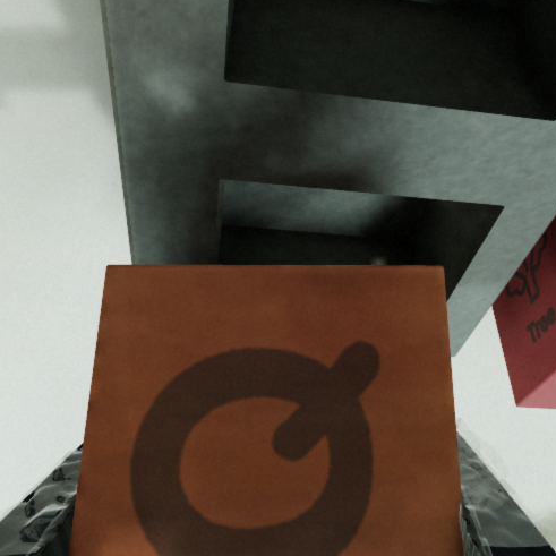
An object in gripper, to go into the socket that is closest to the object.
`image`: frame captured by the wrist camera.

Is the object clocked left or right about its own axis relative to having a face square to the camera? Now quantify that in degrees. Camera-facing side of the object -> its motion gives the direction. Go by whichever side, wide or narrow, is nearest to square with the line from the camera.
2.9° left
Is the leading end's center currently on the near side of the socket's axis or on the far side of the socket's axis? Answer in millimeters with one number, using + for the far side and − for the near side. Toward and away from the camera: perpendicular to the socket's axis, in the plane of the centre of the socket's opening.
-7.5
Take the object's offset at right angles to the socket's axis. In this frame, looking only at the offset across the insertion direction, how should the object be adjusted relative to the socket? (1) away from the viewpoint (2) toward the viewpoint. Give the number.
1
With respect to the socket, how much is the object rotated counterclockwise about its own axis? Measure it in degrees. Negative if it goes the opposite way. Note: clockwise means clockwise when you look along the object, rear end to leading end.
9.0
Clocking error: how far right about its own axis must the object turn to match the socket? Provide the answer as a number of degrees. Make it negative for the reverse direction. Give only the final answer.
9.0
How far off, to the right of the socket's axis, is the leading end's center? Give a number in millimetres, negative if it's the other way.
-11.2
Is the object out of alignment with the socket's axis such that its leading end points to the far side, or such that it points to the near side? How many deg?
19.3° to the near side
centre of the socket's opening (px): (341, 272)
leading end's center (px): (284, 297)
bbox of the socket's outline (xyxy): [210, 178, 505, 337]
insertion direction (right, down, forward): [-0.04, -0.75, 0.66]
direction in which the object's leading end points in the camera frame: [-0.02, -0.93, 0.37]
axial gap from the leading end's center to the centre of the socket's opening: 10.2 mm
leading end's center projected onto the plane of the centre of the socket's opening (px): (285, 252)
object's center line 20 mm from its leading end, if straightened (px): (282, 402)
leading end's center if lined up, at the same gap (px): (343, 316)
